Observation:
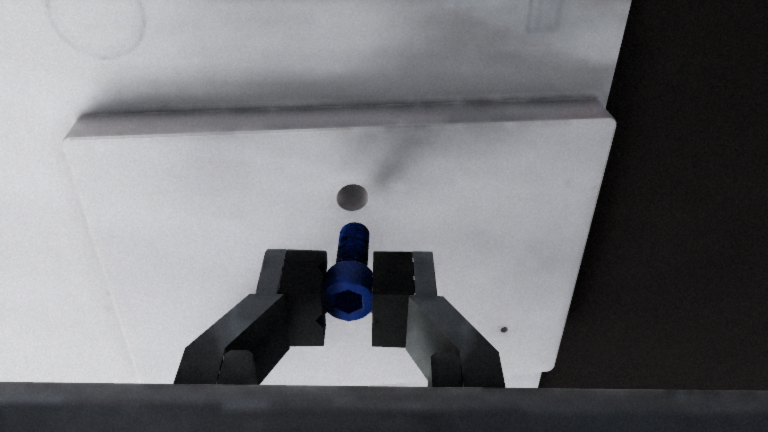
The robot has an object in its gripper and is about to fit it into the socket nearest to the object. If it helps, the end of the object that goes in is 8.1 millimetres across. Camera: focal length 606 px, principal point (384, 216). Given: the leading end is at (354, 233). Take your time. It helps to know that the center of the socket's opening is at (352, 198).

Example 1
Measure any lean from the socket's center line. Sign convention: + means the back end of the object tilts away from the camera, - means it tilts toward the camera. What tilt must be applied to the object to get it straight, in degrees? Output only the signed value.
+1.9

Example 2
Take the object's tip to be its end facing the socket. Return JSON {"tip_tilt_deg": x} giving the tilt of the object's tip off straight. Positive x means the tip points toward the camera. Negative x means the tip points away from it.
{"tip_tilt_deg": -1.9}

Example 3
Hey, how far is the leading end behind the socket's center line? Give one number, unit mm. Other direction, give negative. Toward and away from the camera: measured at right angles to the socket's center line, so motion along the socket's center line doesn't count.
4

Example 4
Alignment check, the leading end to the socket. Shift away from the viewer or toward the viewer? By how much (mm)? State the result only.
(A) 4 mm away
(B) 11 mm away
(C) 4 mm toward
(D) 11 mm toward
C

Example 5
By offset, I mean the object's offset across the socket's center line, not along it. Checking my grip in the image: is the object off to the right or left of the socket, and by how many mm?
Left, 1 mm
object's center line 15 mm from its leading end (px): (351, 267)
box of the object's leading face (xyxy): [339, 221, 369, 245]
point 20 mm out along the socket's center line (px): (357, 239)
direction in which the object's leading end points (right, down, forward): [0.01, -0.55, 0.83]
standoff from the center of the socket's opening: 12 mm
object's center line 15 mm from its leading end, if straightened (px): (358, 267)
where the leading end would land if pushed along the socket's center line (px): (351, 209)
